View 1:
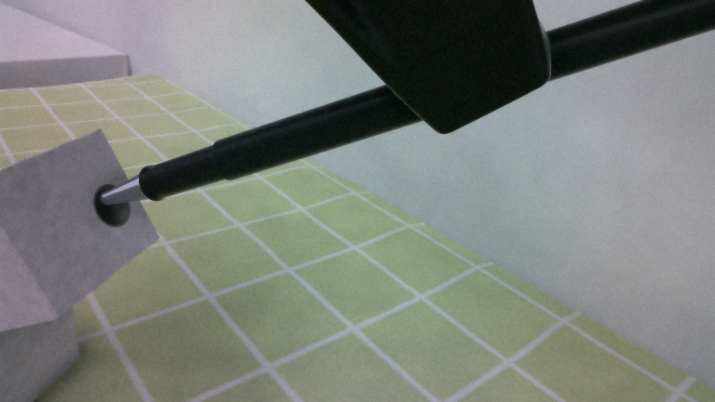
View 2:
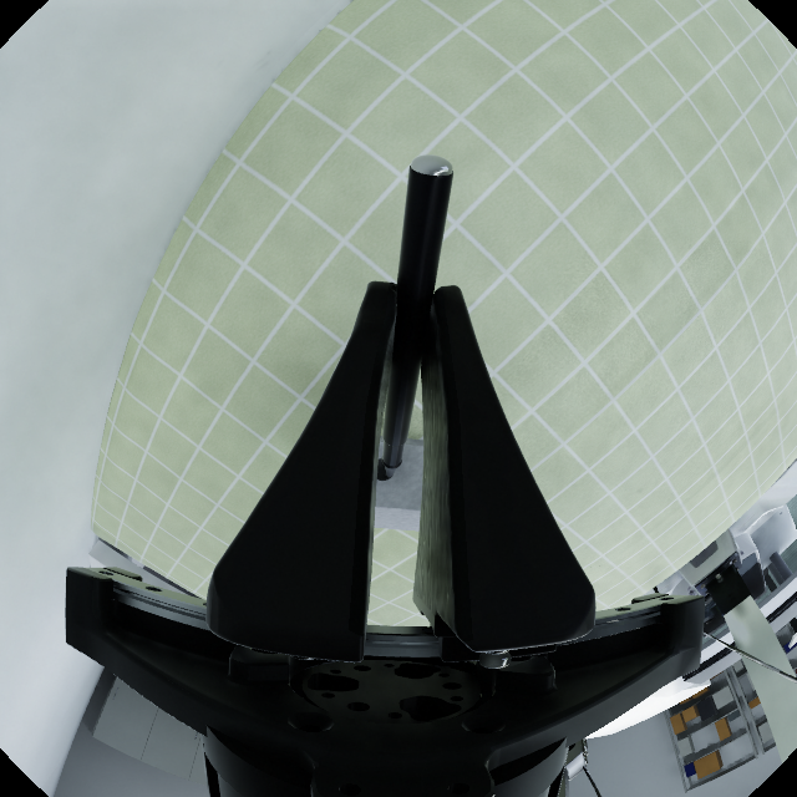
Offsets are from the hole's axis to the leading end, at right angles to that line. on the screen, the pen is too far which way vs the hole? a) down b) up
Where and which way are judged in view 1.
b
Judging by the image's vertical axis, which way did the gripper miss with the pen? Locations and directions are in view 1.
Up
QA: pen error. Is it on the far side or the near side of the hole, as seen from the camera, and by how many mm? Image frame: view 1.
Near side, 4.0 mm
